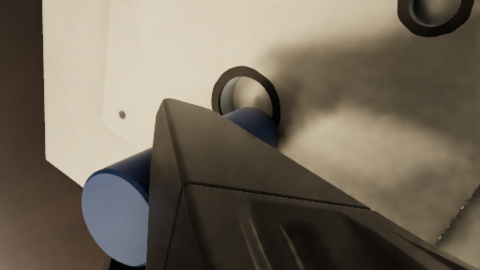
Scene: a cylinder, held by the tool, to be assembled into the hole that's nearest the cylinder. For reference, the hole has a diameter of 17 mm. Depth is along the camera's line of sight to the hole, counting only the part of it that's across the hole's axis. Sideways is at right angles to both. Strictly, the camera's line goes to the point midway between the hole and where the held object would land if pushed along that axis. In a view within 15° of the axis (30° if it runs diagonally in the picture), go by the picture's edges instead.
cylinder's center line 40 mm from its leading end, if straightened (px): (144, 202)
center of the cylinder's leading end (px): (251, 135)
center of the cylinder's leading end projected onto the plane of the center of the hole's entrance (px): (254, 133)
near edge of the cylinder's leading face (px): (275, 122)
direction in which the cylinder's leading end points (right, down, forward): [0.44, -0.26, 0.86]
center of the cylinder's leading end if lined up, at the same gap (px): (241, 109)

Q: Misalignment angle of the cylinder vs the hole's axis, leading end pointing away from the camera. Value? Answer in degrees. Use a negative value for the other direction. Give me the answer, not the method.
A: 5.5
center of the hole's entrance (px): (244, 107)
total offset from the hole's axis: 7.7 mm
